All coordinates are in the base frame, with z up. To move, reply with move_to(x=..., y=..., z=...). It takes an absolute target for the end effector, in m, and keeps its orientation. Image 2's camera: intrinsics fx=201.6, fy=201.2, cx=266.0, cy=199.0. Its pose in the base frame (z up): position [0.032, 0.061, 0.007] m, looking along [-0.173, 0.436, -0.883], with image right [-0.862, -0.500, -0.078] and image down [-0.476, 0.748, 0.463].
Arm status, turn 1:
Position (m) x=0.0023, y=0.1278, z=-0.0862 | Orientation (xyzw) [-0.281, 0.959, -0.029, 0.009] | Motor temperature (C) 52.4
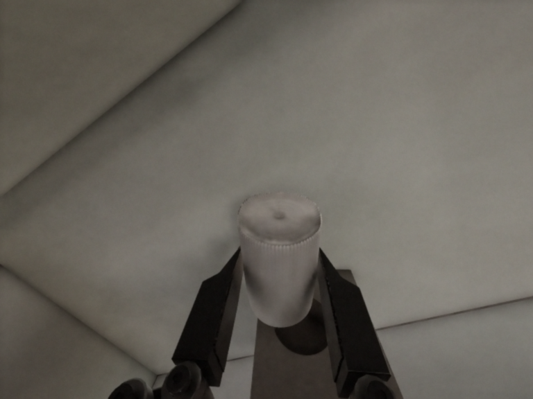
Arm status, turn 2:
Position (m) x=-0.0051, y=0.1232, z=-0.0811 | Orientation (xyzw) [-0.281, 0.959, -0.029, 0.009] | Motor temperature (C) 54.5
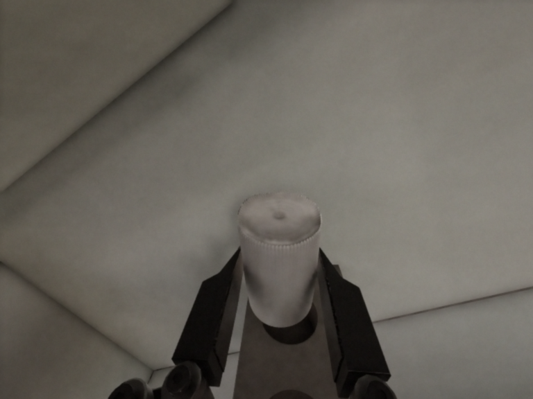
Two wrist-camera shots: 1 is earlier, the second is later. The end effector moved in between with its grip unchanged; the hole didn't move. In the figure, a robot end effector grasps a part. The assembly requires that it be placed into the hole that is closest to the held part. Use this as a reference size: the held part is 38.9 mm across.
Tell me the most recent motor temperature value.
54.5 C
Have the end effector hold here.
move_to(x=-0.0051, y=0.1232, z=-0.0811)
